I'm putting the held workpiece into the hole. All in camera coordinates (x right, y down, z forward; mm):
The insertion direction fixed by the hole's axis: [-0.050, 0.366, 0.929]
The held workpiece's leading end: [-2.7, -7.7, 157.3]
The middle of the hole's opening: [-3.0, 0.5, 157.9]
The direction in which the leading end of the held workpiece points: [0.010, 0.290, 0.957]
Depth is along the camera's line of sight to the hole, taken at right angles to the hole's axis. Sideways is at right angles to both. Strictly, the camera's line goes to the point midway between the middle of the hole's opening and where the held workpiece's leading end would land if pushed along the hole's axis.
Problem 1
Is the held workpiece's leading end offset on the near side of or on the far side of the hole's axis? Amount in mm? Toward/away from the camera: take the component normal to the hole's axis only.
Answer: 7.4 mm to the far side
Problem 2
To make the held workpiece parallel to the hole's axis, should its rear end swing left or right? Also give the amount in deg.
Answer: 3° right
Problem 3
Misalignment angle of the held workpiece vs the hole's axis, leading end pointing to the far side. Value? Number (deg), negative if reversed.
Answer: 5
